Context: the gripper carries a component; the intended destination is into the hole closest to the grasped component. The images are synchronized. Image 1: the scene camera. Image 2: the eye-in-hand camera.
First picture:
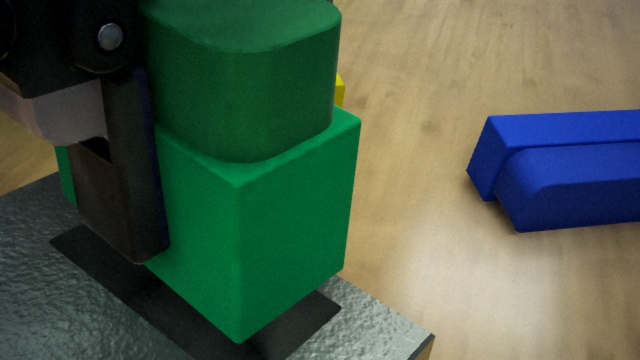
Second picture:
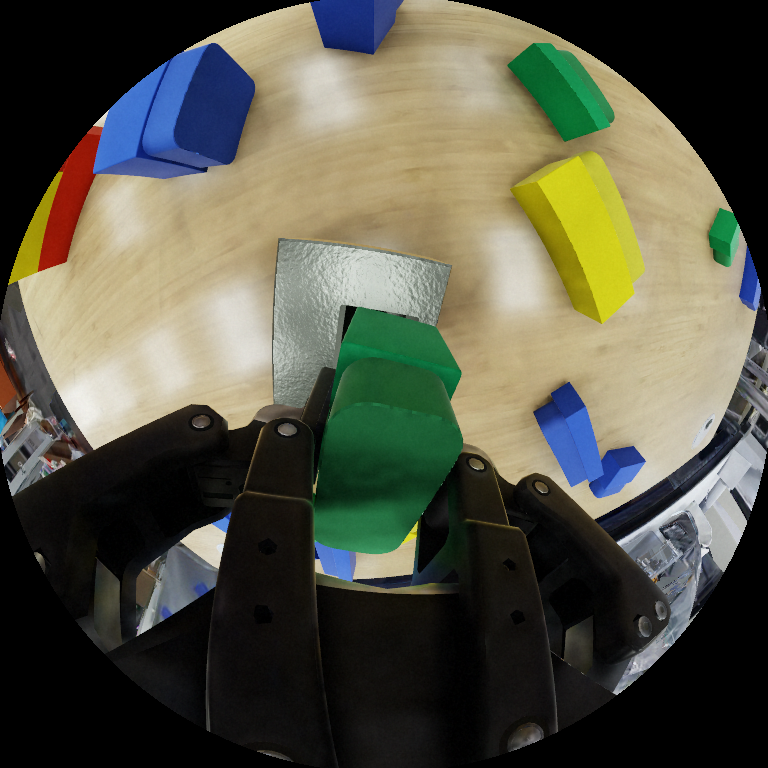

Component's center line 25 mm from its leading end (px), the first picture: (192, 138)
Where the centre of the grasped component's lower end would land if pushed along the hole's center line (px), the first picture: (197, 260)
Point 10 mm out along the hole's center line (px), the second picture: (367, 391)
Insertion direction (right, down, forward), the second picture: [-0.03, -0.51, 0.86]
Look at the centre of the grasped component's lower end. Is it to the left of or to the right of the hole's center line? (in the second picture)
Right
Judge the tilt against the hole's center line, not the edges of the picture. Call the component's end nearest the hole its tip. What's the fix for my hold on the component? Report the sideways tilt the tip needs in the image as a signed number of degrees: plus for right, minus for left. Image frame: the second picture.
-2°
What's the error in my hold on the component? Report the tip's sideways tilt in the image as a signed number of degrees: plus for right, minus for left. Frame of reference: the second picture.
2°
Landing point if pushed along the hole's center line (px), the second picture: (377, 376)
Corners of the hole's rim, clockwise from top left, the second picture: (340, 304), (419, 317), (389, 436), (327, 428)
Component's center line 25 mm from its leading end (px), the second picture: (375, 424)
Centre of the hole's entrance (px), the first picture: (191, 273)
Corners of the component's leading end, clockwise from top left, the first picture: (62, 195), (169, 147), (345, 267), (238, 346)
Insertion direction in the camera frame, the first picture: [-0.10, 0.82, 0.57]
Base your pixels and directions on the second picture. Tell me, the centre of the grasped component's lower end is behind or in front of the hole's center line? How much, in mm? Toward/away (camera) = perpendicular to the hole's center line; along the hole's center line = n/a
In front, 1.6 mm
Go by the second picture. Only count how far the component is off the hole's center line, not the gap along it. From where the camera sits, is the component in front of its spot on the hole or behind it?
in front
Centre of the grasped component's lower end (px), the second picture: (377, 387)
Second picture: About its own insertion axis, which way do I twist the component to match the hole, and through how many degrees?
Counterclockwise, through 4 degrees.
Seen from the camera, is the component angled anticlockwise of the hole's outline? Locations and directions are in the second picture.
No
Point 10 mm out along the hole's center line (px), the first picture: (190, 241)
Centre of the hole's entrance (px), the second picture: (367, 379)
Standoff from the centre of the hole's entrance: 9.6 mm
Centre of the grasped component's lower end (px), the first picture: (197, 229)
